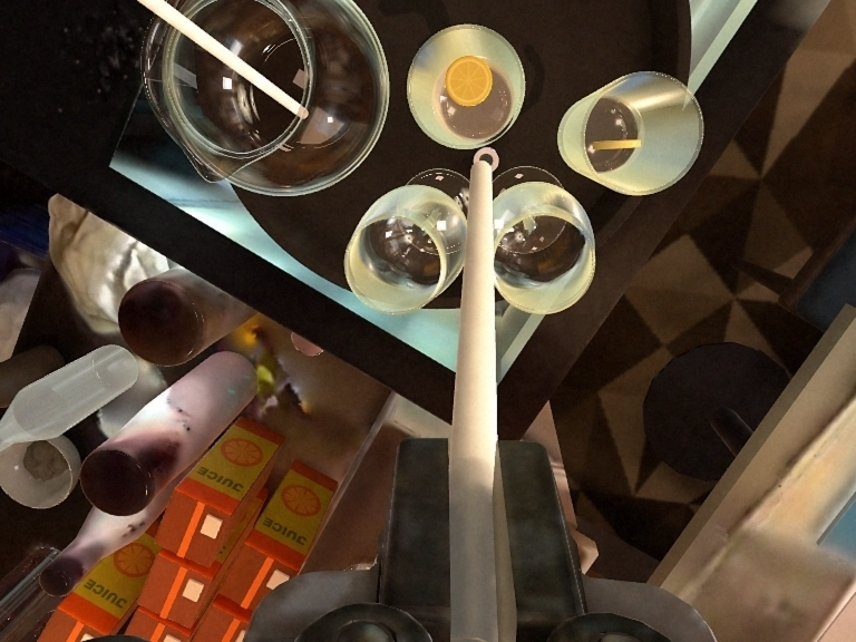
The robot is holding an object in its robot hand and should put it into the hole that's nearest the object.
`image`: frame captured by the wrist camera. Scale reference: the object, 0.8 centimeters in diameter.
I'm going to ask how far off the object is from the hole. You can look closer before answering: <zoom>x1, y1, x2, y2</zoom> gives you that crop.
<zoom>440, 110, 560, 230</zoom>
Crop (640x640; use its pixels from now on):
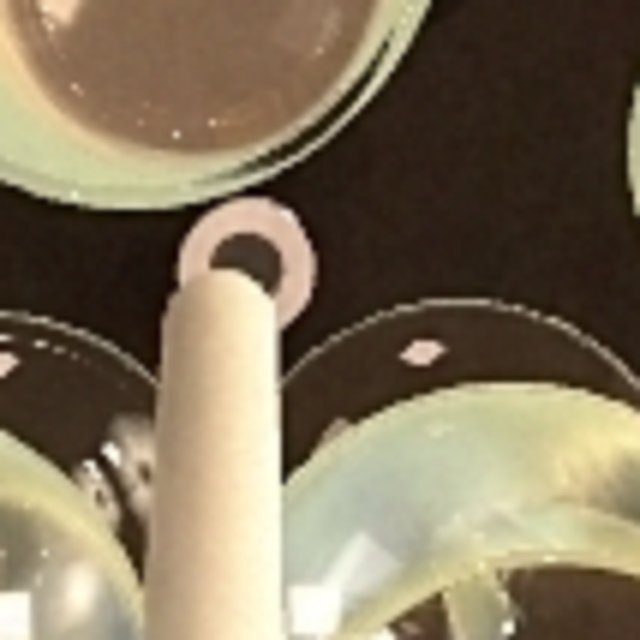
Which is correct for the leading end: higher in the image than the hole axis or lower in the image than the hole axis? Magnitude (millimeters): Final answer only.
1.5 mm higher
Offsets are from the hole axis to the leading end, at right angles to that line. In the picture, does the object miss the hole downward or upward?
It misses upward in the picture.
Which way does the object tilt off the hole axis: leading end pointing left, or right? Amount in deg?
1 degree left
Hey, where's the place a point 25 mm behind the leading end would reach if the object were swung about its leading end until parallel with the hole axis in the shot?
(214, 341)
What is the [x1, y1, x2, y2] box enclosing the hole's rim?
[207, 231, 284, 309]
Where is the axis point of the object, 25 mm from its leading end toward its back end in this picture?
(217, 435)
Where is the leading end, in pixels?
(219, 325)
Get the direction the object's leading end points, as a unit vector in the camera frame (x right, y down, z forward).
[0.08, -0.49, 0.87]
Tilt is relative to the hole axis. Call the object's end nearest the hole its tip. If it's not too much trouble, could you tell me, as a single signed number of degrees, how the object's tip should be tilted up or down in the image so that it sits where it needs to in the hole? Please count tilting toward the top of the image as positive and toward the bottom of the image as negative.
-14°
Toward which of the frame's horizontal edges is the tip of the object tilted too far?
Toward the top edge
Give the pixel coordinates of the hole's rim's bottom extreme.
(245, 310)
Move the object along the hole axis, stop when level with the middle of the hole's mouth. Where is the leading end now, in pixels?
(241, 258)
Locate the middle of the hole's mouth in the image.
(245, 270)
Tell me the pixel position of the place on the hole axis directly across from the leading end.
(227, 346)
